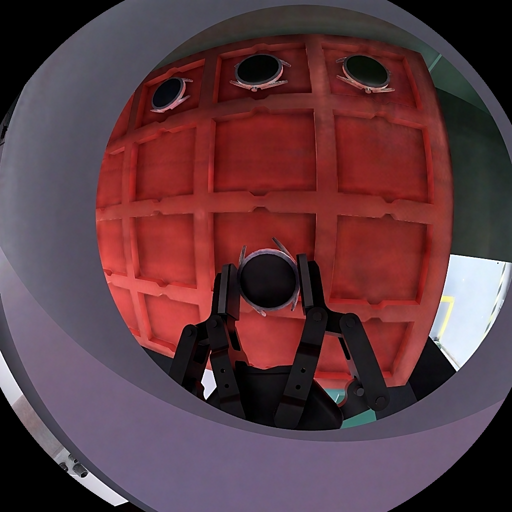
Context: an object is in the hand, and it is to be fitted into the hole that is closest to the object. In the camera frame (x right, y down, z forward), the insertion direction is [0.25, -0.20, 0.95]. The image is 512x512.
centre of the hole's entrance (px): [258, 256]
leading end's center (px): [269, 278]
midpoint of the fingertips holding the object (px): [266, 270]
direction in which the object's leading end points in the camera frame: [0.20, -0.14, 0.97]
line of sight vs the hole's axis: 18°
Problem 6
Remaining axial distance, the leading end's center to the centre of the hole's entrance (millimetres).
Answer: Hard to tell from this far: about 4 to 21 mm. A closer look would settle it.
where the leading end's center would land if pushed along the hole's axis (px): [272, 273]
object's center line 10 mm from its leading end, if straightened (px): [266, 282]
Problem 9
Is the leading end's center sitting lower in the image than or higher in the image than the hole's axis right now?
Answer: lower
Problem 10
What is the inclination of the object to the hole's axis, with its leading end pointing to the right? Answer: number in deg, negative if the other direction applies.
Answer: -3
